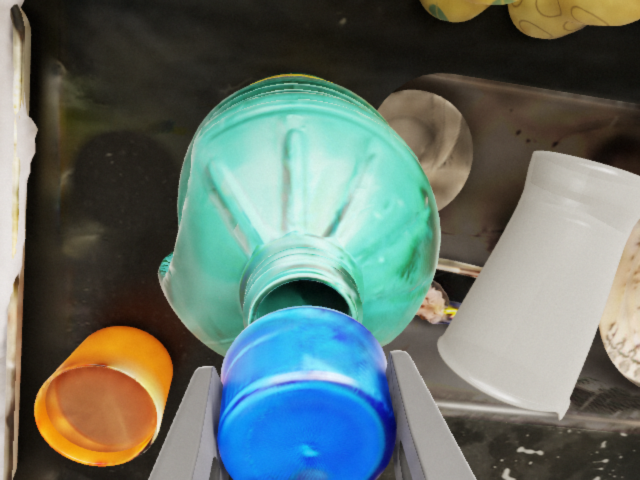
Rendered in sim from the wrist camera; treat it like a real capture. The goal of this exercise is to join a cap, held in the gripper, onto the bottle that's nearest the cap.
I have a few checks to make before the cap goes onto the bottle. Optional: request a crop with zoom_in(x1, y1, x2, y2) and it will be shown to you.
zoom_in(140, 180, 440, 480)
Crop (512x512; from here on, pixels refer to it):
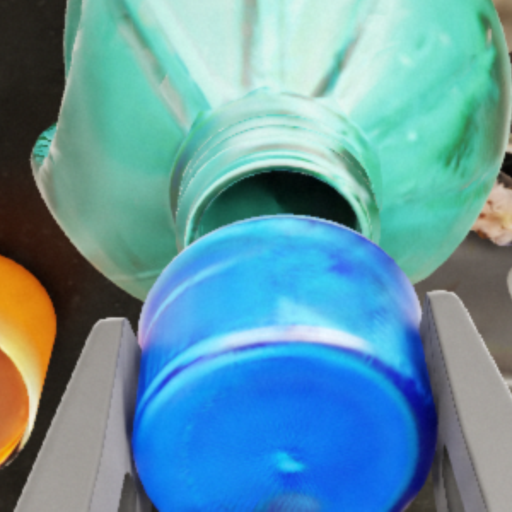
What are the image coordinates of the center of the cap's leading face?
(281, 330)
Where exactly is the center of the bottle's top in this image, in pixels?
(279, 250)
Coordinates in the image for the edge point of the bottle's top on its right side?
(374, 243)
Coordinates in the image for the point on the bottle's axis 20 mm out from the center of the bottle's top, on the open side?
(284, 329)
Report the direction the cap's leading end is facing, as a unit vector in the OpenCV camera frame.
[-0.06, -0.42, 0.91]
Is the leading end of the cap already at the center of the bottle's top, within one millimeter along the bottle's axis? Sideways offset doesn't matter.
no
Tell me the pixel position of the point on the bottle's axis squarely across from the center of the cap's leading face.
(283, 317)
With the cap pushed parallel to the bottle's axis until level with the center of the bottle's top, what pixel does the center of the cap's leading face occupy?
(277, 261)
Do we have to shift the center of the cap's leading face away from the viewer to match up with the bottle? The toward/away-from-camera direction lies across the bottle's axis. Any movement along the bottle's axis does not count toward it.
no
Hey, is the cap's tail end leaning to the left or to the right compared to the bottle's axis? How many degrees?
0°
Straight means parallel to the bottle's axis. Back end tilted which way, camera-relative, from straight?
Away from the camera.
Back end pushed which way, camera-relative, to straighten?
Toward the camera.
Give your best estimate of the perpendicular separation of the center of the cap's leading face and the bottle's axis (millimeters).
1.9
